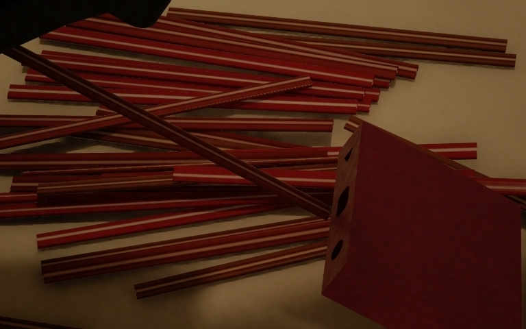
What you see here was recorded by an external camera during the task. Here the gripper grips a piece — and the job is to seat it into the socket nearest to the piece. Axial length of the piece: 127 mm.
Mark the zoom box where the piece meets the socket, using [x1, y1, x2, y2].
[240, 110, 400, 270]
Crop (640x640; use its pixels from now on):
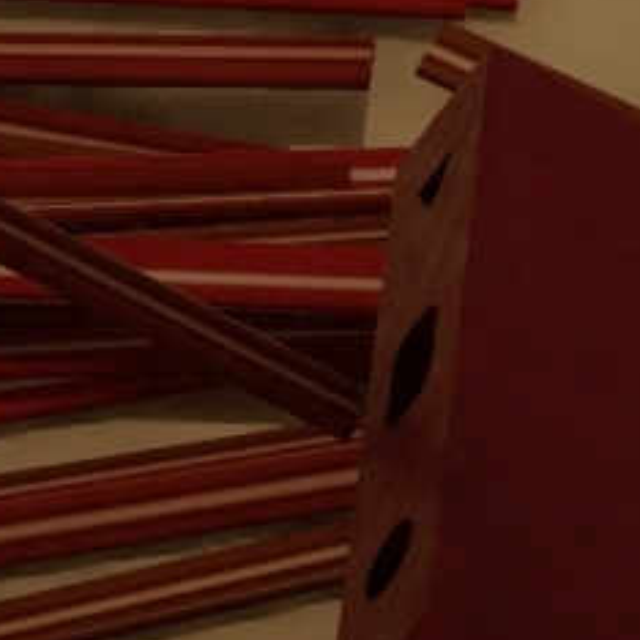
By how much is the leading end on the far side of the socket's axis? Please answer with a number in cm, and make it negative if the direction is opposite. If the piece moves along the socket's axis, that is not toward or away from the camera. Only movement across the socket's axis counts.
0.11
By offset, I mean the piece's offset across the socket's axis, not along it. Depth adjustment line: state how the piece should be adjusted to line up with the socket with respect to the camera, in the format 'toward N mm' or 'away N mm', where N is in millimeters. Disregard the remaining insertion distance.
toward 1.1 mm
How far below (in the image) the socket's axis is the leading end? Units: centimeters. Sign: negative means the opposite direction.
0.50
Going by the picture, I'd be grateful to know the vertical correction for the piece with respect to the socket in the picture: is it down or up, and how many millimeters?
Up, 5.0 mm
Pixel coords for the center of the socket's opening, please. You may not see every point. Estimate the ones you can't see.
(411, 365)
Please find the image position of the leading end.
(352, 413)
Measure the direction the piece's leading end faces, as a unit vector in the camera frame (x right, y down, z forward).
[0.86, 0.45, 0.23]
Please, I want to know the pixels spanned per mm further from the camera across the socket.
3.8
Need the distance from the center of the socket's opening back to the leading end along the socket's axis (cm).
0.19 cm
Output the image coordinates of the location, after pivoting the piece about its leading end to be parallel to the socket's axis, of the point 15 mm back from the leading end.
(172, 320)
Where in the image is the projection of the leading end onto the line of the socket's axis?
(388, 353)
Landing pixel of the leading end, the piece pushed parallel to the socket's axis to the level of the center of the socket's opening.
(375, 426)
